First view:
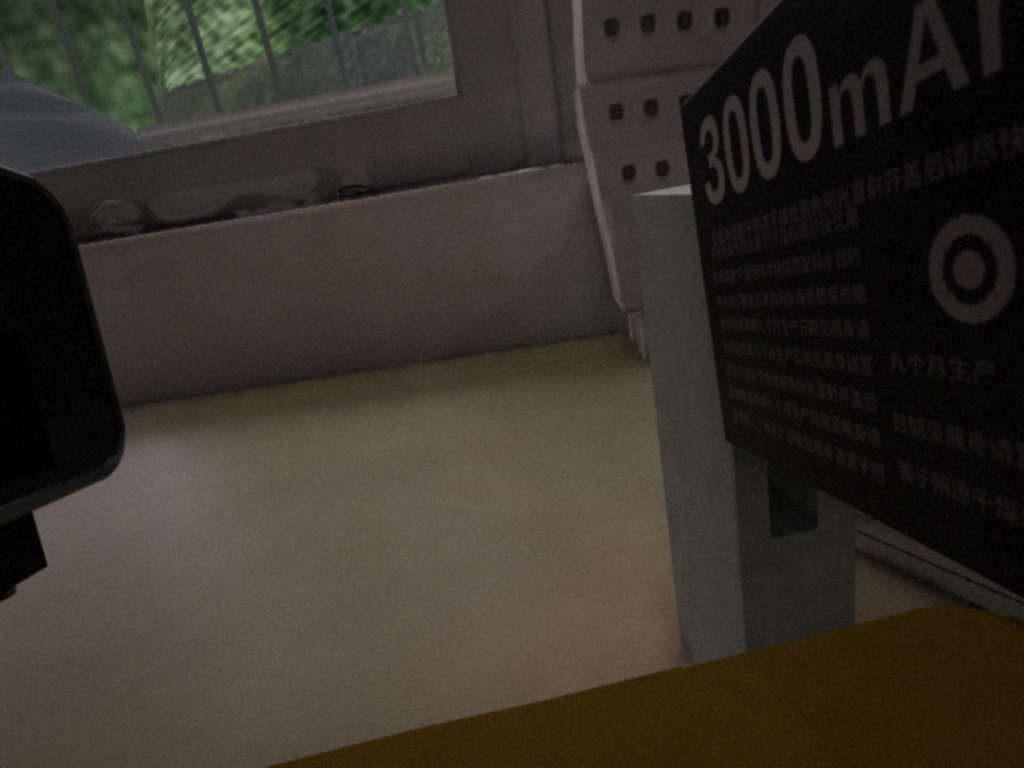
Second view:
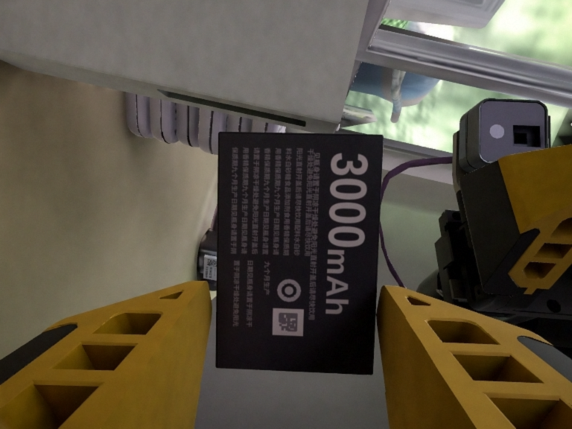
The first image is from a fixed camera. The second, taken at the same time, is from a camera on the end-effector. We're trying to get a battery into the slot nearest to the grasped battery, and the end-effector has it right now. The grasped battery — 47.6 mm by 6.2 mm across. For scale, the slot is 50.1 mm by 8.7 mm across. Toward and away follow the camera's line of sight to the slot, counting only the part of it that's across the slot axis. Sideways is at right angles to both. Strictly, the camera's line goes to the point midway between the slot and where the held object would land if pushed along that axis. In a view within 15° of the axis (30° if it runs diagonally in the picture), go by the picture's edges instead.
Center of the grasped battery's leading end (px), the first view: [723, 276]
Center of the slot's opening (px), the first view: [790, 404]
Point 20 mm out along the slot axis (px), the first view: [871, 455]
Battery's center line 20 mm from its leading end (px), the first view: [797, 264]
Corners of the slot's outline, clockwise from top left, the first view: [757, 257], [813, 246], [817, 529], [770, 538]
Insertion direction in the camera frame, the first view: [-0.08, -0.30, 0.95]
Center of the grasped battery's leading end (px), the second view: [300, 134]
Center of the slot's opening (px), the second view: [233, 108]
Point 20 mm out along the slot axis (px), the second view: [220, 167]
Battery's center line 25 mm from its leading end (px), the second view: [297, 218]
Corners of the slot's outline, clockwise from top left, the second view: [155, 88], [306, 121], [305, 127], [166, 96]
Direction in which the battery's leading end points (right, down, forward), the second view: [0.03, -1.00, -0.06]
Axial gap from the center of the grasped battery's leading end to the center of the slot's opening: 5.8 mm
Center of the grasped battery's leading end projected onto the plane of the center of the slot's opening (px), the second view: [304, 114]
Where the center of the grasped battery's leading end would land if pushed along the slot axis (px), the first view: [706, 271]
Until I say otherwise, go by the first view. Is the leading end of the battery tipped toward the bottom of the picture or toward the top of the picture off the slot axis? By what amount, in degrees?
9 deg down
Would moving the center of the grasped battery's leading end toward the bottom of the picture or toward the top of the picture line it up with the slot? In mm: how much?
12.6 mm down
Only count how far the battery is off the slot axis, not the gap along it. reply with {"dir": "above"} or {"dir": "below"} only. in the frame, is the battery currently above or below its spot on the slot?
{"dir": "above"}
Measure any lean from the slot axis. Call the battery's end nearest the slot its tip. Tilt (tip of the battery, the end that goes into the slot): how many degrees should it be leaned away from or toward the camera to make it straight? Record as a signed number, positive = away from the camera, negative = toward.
-7°
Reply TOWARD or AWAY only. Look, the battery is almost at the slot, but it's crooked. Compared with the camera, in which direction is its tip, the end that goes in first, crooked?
AWAY
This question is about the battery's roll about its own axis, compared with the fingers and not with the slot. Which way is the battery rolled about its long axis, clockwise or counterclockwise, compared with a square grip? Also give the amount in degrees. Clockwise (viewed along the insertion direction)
0 deg
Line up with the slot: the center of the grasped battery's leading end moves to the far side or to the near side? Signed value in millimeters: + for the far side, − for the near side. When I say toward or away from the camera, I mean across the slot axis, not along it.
24.4
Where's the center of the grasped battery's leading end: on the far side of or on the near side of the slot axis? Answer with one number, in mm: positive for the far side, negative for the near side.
-24.4
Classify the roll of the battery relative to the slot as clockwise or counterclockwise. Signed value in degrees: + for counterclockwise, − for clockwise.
-1
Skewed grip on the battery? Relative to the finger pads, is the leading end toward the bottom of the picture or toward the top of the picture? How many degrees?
0 deg
